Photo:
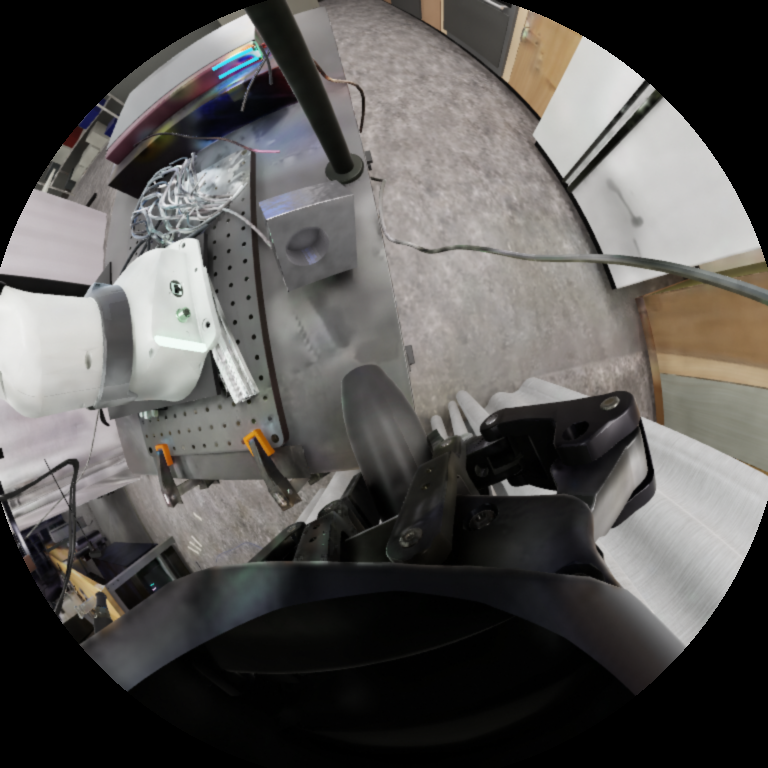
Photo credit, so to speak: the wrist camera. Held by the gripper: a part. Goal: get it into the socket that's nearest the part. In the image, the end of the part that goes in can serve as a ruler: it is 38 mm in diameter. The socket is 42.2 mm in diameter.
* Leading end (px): (360, 375)
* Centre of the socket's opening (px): (307, 246)
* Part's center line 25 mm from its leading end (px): (376, 413)
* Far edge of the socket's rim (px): (316, 262)
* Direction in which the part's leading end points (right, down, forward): [-0.38, -0.83, 0.41]
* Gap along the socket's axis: 14.6 cm
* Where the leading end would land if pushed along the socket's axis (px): (292, 248)

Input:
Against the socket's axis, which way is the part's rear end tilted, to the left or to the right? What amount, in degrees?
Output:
5 degrees left

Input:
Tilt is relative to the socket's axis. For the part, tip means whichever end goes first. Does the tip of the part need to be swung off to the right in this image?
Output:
No.

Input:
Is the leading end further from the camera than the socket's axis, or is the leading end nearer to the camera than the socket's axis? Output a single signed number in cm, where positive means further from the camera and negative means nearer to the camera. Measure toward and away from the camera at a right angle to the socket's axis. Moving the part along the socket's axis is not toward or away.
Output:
-0.7
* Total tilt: 5 degrees
